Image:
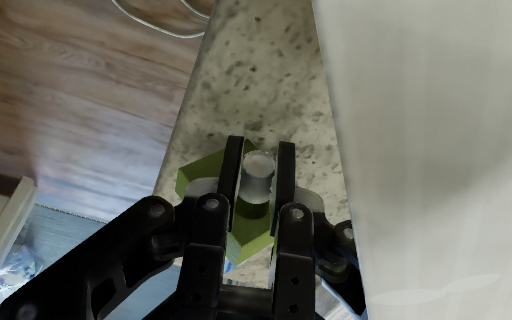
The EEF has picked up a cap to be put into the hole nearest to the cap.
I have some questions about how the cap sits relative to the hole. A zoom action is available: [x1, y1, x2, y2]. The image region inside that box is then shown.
[190, 140, 300, 250]
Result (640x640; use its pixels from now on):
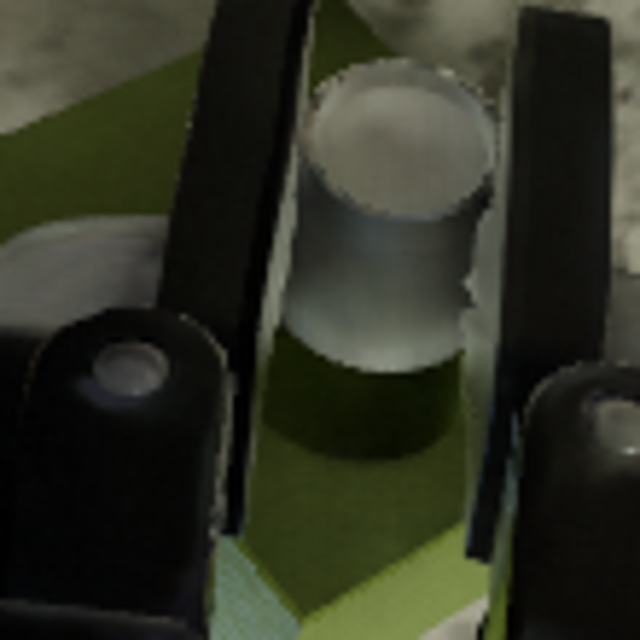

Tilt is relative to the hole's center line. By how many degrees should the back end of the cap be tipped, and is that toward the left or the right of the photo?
7°, toward the right.

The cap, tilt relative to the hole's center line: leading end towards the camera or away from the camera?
away

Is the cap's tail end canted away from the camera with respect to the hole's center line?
no

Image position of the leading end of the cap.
(381, 278)

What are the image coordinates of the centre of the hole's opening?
(348, 357)

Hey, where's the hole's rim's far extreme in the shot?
(382, 267)

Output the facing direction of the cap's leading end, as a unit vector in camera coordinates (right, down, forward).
[-0.08, 0.61, 0.79]

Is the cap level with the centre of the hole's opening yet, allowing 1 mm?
no

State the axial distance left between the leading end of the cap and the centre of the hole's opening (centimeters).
0.99

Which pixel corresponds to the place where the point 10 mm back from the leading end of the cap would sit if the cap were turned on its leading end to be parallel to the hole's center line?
(412, 197)

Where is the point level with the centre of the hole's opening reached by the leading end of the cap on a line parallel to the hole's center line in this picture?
(354, 352)
